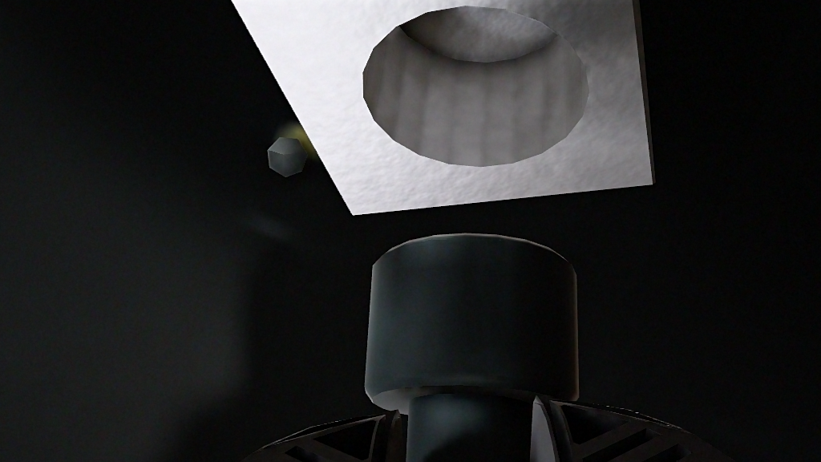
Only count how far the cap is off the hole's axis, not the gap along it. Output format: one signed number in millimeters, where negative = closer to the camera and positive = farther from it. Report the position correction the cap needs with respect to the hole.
-1.6
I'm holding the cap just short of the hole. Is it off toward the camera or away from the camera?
It's off away from the camera.
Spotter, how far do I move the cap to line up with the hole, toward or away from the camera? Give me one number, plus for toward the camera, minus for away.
+1.6 mm
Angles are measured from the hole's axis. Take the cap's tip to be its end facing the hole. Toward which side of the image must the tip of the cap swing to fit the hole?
Right
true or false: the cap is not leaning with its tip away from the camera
true
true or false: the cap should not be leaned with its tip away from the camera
false
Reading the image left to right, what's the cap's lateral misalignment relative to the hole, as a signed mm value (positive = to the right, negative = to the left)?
+1.1 mm
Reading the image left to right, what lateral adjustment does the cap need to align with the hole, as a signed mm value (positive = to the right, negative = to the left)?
-1.1 mm
